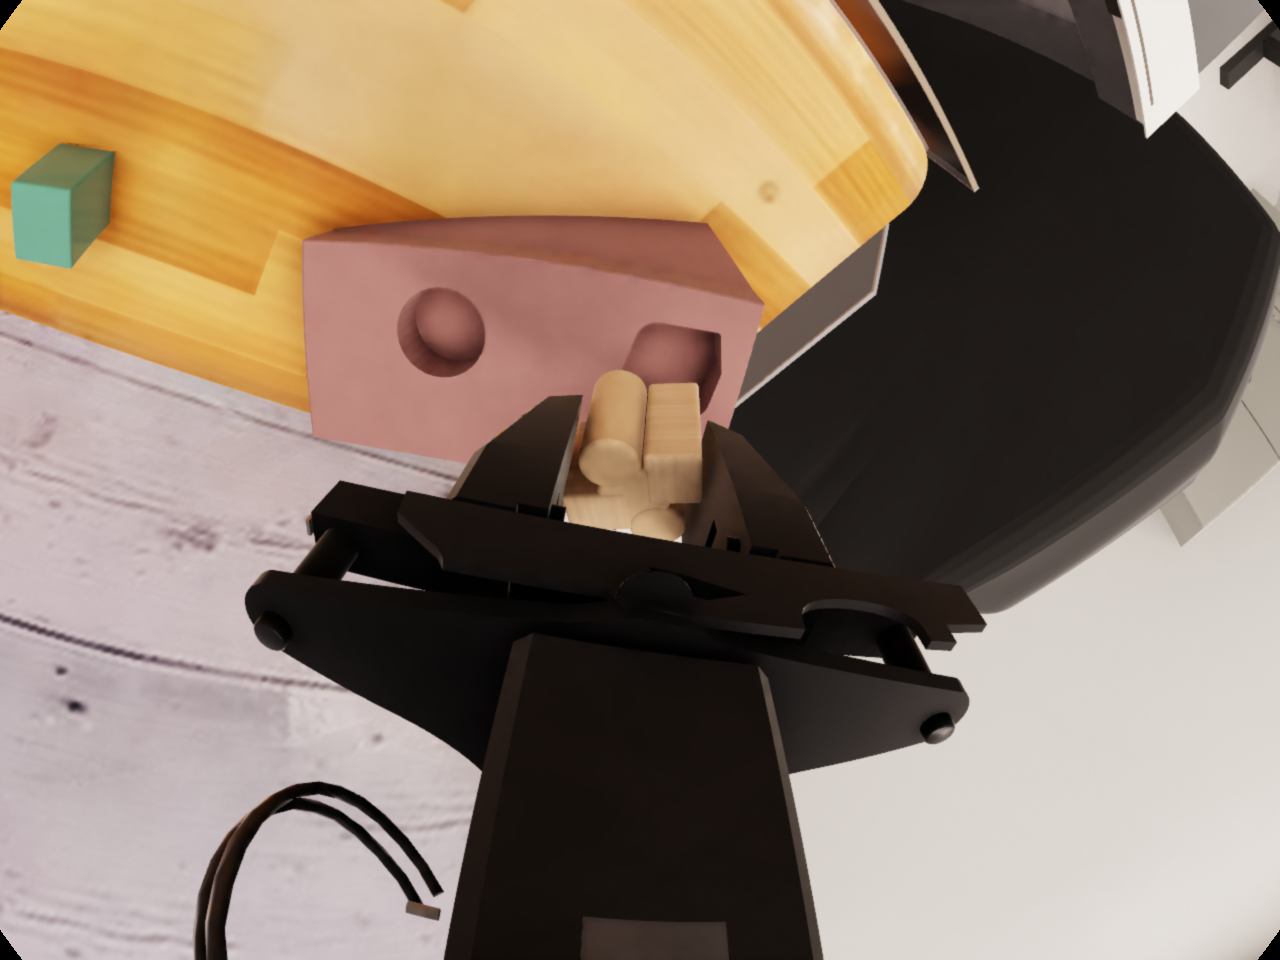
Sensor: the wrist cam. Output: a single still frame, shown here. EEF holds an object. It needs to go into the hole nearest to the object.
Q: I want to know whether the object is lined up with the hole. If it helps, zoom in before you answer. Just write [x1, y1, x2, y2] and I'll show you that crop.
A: [490, 260, 750, 520]
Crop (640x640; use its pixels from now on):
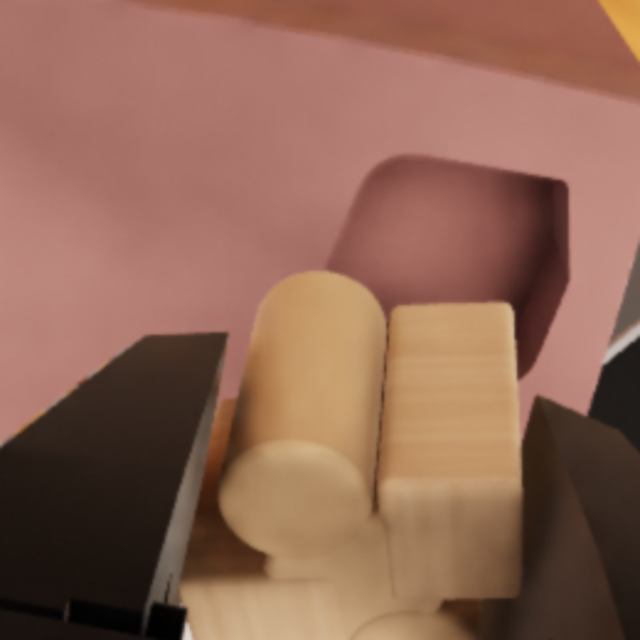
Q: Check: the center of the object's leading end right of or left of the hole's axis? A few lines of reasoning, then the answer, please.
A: Leading end at (367, 394), hole at (446, 273)
Gap along the axis ≈ 33.6 mm
Pushed straight in, it lands at (369, 270)
Its miss has a component of 76.8 px left
Scale that way ≈ 8.39 px/mm
Offset = 76.8 / 8.39 = 9.2 mm
So: Left
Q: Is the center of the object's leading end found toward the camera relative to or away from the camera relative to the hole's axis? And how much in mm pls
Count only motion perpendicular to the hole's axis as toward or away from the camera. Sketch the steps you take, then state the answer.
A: Leading end at (367, 394), hole at (446, 273)
Gap along the axis ≈ 33.6 mm
Pushed straight in, it lands at (369, 270)
Its miss has a component of 7.0 px toward the camera
Scale that way ≈ 7.79 px/mm
Offset = 7.0 / 7.79 = 0.9 mm
So: Toward, 0.9 mm
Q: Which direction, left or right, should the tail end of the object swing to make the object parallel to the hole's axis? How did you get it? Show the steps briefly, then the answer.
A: Leading end at (367, 394)
20 mm back along its center line: (353, 533)
If it were straight, that would be at (366, 500)
The difference has a component of 15.1 px left
At about 11.86 px/mm, that's 15.1 / 11.86 = 1.3 mm
Its tail end leans asin(1.3 / 20) = 4° that way, so its leading end points right
So: Right
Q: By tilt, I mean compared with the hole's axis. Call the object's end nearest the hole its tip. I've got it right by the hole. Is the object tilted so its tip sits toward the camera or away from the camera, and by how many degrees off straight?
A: Tip toward the camera, 10°
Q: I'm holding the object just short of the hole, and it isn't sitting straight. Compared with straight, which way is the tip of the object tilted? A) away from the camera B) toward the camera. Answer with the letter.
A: B
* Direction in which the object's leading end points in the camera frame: [0.06, -0.67, 0.74]
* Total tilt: 10 degrees
